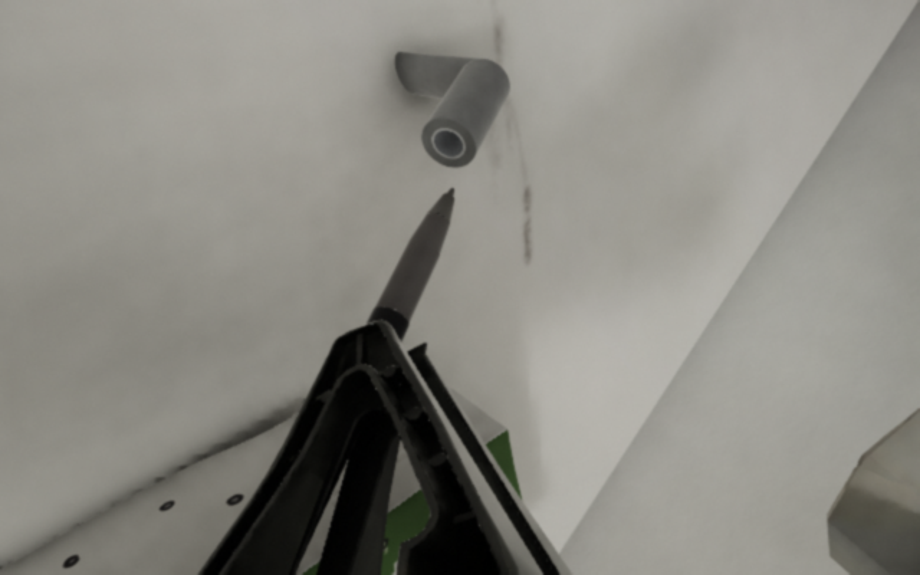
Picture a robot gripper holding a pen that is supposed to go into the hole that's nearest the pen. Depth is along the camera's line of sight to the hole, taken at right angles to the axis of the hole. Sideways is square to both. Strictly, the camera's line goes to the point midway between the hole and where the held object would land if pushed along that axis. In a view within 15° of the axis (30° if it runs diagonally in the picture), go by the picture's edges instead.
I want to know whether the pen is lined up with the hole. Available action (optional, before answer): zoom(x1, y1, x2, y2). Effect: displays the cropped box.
zoom(360, 60, 570, 270)
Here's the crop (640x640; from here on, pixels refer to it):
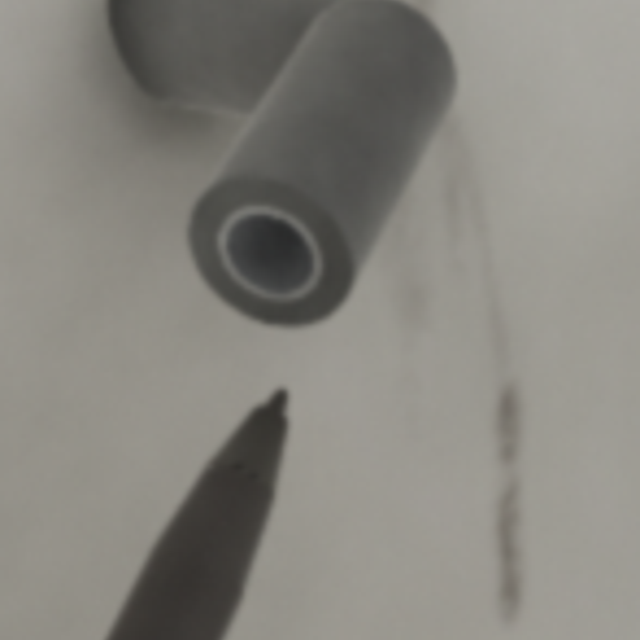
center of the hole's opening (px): x=269, y=254
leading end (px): x=283, y=389
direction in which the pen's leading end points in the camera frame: [0.35, -0.81, 0.48]
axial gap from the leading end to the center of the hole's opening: 2.8 mm
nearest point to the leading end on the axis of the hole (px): x=259, y=272
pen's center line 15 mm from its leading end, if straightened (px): x=225, y=496
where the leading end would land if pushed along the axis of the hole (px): x=294, y=371
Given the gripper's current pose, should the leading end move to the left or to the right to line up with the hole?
left
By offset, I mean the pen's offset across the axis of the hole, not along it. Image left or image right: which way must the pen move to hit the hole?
Image left
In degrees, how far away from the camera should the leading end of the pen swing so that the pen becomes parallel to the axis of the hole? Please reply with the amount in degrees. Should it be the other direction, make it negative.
10
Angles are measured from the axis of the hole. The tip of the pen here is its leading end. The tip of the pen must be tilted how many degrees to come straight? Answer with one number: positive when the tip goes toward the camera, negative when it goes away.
-10°
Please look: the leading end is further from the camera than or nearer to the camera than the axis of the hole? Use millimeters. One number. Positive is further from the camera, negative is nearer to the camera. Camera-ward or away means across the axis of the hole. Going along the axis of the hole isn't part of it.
10.4
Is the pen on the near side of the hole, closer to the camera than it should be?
No
